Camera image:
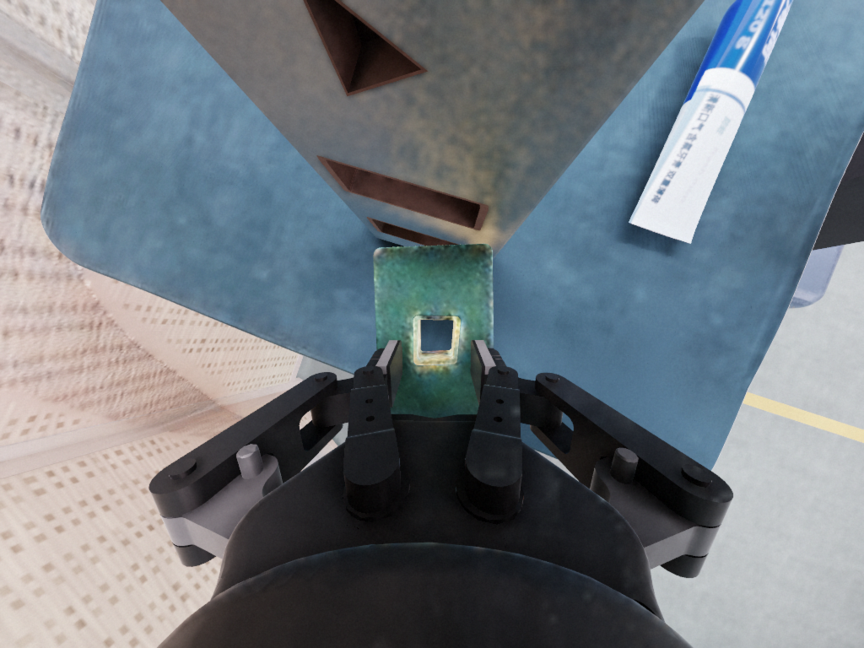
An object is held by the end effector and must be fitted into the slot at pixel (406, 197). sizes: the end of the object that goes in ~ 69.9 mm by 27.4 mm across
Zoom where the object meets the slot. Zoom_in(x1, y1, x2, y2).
zoom_in(240, 90, 660, 510)
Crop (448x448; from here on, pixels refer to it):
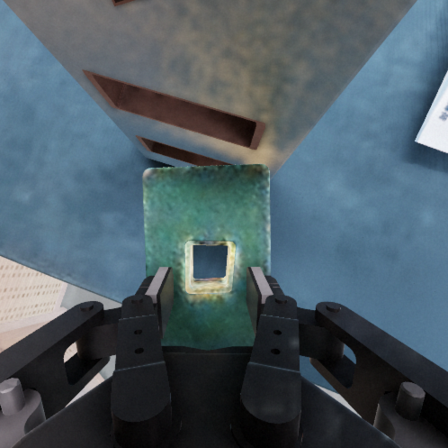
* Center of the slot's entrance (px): (178, 114)
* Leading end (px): (206, 168)
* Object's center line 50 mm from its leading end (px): (208, 253)
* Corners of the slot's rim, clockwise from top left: (90, 73), (257, 122), (249, 147), (117, 107)
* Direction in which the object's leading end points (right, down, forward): [-0.02, -0.99, -0.14]
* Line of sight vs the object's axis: 82°
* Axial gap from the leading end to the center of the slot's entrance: 12 mm
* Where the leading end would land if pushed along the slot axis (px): (212, 147)
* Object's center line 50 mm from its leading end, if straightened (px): (181, 250)

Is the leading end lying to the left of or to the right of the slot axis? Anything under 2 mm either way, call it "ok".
Right

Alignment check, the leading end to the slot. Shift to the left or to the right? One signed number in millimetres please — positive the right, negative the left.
-22

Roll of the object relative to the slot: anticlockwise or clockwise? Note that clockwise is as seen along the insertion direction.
Clockwise

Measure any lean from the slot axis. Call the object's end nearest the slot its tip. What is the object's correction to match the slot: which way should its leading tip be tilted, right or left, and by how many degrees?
Right, 19 degrees

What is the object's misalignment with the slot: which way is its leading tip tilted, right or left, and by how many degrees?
Left, 19 degrees

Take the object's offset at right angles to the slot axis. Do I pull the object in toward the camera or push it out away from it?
Pull it in toward the camera, 29 mm.

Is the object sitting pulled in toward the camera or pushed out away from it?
Pushed out away from the camera, 29 mm.

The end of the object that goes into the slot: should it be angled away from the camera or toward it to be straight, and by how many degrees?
Away from the camera, 2°

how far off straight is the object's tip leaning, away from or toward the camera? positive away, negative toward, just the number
-2°
